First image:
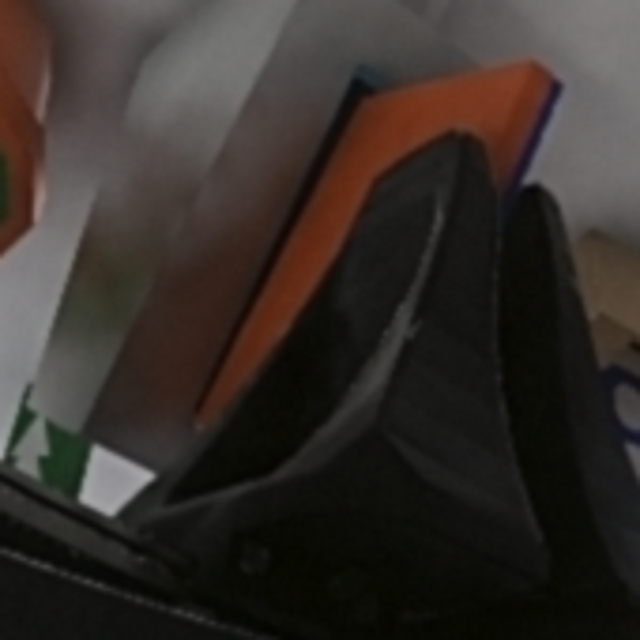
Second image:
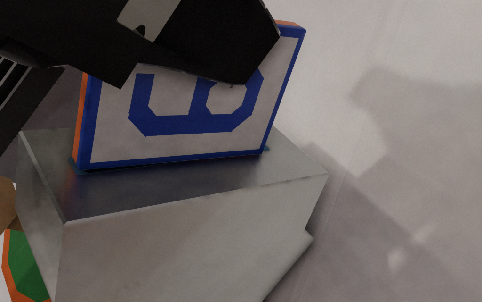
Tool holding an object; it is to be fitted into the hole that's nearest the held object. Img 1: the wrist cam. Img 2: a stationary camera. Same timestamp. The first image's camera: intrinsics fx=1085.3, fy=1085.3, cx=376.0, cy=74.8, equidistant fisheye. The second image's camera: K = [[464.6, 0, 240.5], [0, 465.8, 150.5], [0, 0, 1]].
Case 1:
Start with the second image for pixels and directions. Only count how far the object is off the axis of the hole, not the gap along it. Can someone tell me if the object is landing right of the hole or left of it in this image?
It's landing left of it.
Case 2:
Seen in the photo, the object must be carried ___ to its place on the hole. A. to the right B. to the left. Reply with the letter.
A
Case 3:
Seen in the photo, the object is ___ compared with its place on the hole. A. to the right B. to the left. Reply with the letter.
B
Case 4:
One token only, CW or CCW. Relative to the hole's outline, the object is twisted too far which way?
CW
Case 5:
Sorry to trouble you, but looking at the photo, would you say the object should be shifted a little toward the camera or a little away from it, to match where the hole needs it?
away
